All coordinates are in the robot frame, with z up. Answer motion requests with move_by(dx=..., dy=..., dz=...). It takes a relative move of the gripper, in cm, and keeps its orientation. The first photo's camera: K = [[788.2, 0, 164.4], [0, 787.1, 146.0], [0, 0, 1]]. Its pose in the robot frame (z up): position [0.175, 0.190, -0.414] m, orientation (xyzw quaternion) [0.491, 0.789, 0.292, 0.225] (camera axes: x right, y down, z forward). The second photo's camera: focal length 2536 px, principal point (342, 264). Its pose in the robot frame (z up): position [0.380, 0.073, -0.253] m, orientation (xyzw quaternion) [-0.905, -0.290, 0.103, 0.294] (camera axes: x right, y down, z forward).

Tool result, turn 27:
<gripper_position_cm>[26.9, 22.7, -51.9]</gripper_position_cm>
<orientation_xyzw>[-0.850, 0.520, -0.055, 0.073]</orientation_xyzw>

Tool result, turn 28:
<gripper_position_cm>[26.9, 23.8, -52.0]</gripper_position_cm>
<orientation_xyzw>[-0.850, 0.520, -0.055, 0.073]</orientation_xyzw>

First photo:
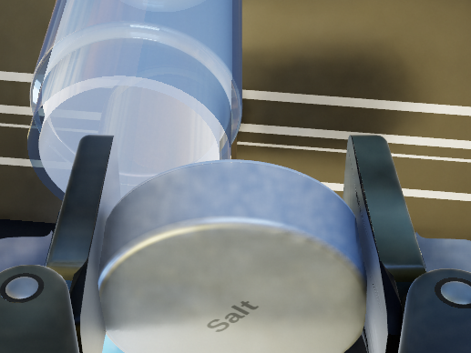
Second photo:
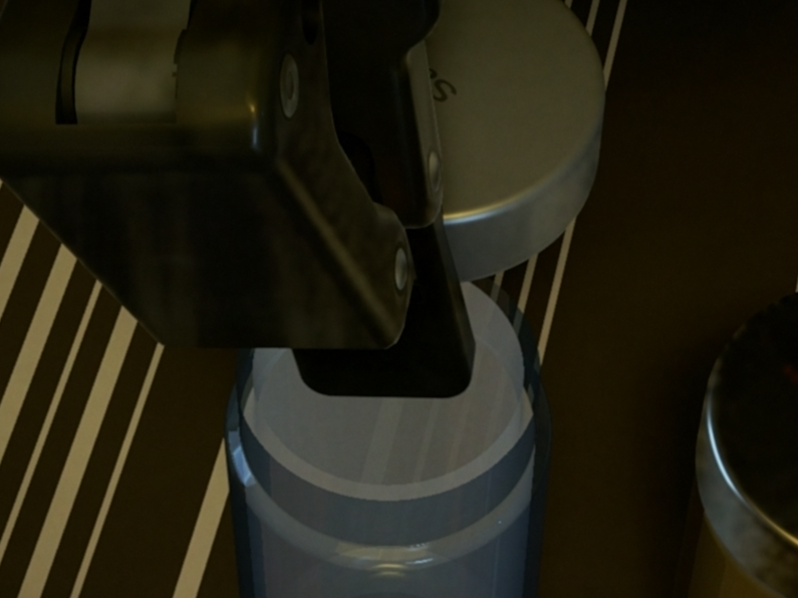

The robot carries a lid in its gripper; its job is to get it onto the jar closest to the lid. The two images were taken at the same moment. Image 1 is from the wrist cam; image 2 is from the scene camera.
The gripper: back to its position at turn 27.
move_by(dx=0.0, dy=-1.1, dz=0.1)
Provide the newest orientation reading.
[-0.850, 0.520, -0.055, 0.073]
